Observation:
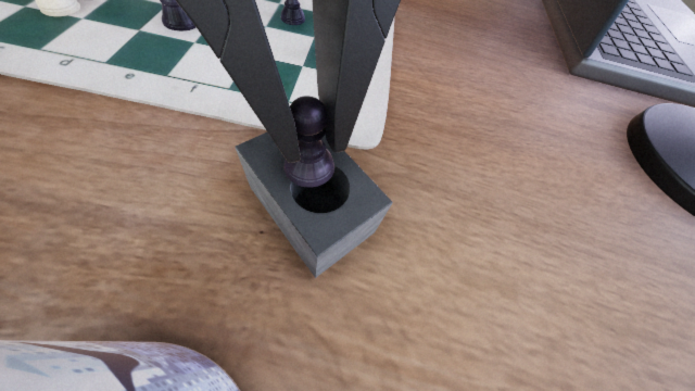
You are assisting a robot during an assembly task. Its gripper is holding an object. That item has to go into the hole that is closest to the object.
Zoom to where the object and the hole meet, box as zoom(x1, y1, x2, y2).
zoom(220, 70, 410, 260)
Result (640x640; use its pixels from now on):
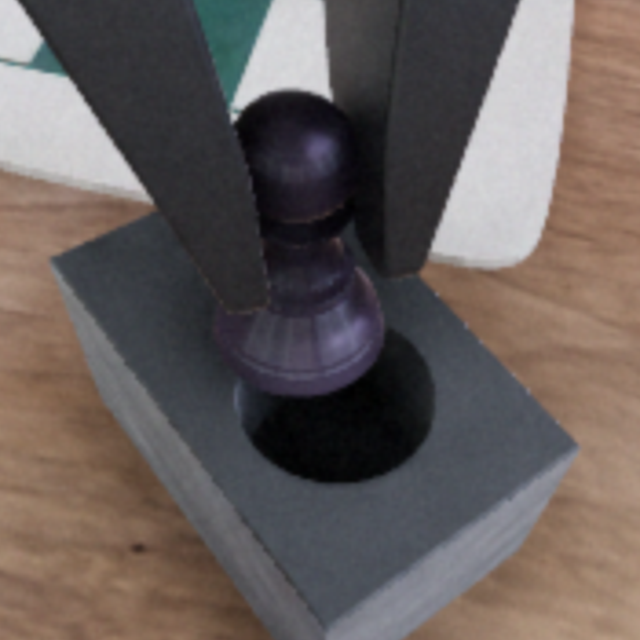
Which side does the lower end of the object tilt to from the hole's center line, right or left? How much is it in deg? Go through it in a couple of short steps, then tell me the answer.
Lower end at [300, 328]
30 mm back along its center line: [293, 118]
If it were straight, that would be at [301, 130]
The difference has a component of 8.5 px left
At about 11.35 px/mm, that's 8.5 / 11.35 = 0.7 mm
Its upper end leans asin(0.7 / 30) = 1° that way, so its lower end points right
Final answer: Right, 1°
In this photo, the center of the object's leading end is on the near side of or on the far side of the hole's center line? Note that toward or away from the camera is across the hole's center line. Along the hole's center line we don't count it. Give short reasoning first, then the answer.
Lower end at [300, 328], hole at [337, 393]
Gap along the axis ≈ 0.8 mm
Pushed straight in, it lands at [300, 332]
Its miss has a component of 59.5 px to the far side
Scale that way ≈ 7.09 px/mm
Offset = 59.5 / 7.09 = 8.4 mm
Final answer: Far side
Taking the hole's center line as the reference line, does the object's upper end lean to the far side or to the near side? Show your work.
If it were straight, the object would be seen about 36° from end-on
It's seen about 39° from end-on
Its upper end leans 39 - 36 = 3° to the far side, so its lower end points to the near side
Final answer: Far side
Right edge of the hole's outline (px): [436, 397]
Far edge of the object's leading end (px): [303, 265]
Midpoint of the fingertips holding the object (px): [326, 269]
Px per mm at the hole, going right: 8.7
